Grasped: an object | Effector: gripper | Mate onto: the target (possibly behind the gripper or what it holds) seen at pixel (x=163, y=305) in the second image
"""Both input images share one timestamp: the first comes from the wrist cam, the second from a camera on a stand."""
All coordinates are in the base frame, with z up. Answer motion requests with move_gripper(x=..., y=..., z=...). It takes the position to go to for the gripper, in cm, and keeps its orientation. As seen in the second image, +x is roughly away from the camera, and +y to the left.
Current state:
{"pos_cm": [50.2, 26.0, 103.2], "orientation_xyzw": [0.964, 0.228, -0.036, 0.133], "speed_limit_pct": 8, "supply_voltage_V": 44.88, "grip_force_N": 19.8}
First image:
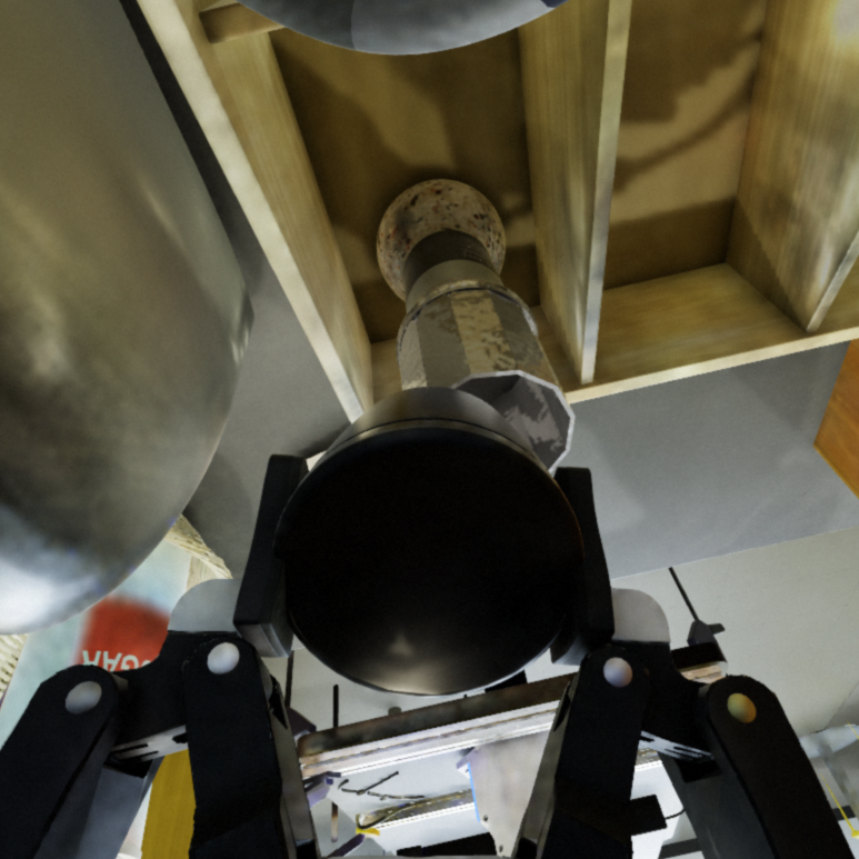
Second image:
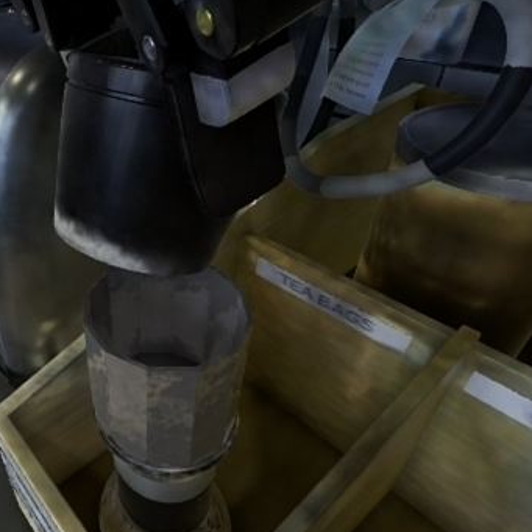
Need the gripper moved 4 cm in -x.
move_gripper(x=46.2, y=26.0, z=103.2)

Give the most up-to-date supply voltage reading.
44.88 V

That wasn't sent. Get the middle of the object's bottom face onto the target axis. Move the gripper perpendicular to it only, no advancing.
move_gripper(x=48.5, y=25.1, z=103.2)
